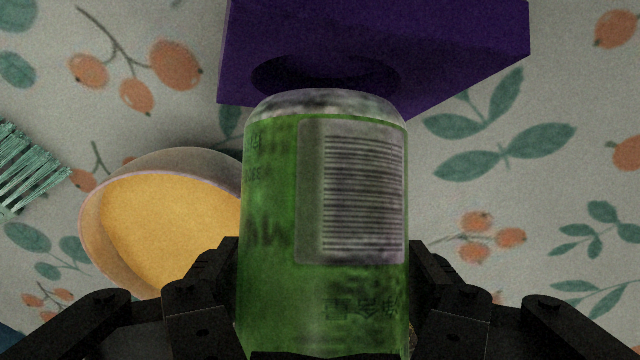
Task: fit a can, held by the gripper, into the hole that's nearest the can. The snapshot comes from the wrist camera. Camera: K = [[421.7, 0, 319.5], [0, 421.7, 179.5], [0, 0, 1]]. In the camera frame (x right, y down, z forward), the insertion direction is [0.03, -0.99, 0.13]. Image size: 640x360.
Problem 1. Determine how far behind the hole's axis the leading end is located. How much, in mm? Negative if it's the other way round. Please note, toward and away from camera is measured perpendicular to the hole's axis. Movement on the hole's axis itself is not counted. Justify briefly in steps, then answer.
Leading end at (326, 111), hole at (325, 84)
Gap along the axis ≈ 15.6 mm
Pushed straight in, it lands at (327, 69)
Its miss has a component of 15.0 px toward the viewer
Scale that way ≈ 0.99 px/mm
Offset = 15.0 / 0.99 = 15.2 mm
Final answer: -15.2
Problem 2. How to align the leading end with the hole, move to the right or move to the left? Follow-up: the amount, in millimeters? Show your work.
Leading end at (326, 111), hole at (325, 84)
Gap along the axis ≈ 15.6 mm
Pushed straight in, it lands at (327, 69)
Its miss has a component of 1.3 px to the right
Scale that way ≈ 2.63 px/mm
Offset = 1.3 / 2.63 = 0.5 mm
Final answer: left, 0.5 mm
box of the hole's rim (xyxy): [250, 51, 401, 107]
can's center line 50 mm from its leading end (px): (323, 252)
